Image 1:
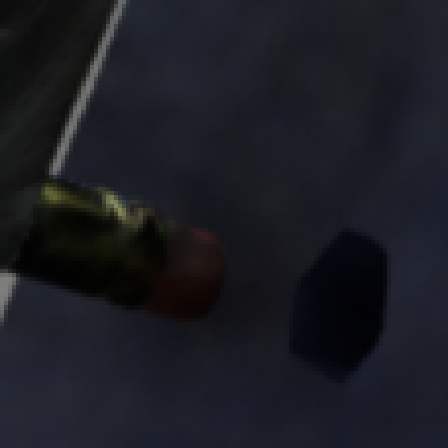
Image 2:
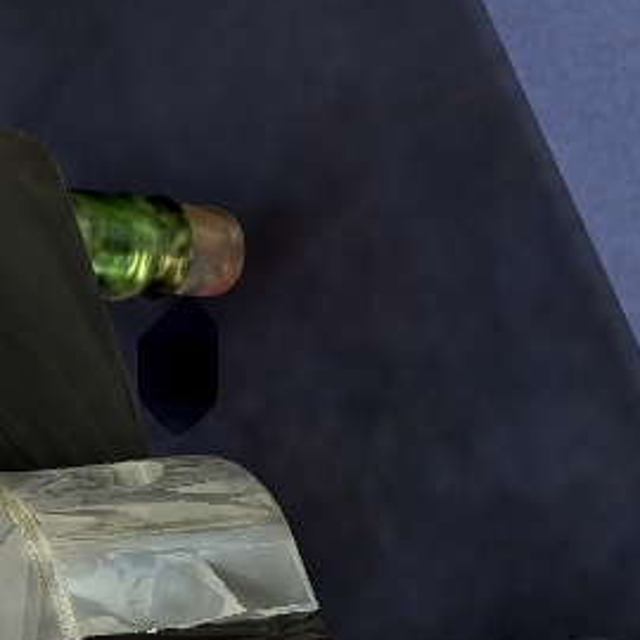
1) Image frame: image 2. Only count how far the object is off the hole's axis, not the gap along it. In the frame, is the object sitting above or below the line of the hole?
Above
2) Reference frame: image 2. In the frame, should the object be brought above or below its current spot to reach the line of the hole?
Below
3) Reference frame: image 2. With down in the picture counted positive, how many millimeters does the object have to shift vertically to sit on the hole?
8 mm
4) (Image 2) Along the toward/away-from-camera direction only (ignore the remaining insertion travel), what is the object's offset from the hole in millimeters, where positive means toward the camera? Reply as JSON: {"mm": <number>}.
{"mm": 8}
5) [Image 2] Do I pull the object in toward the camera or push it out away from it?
Push it out away from the camera, 8 mm.
